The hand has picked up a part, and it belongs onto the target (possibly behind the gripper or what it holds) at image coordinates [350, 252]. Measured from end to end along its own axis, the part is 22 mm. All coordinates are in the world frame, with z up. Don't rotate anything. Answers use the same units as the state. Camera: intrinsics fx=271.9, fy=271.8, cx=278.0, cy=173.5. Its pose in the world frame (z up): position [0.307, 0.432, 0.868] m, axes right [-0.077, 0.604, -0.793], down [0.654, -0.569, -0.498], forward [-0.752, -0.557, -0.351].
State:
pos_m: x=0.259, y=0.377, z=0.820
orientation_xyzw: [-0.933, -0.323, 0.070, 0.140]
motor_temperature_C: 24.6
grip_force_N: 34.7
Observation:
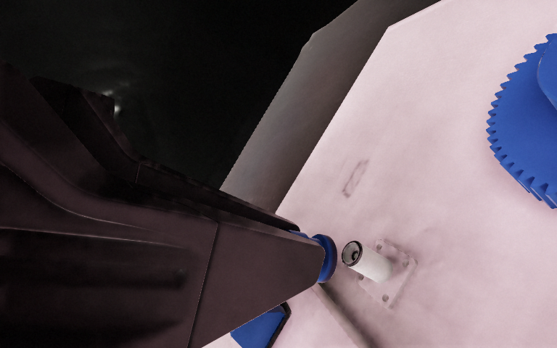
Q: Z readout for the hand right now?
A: 0.820
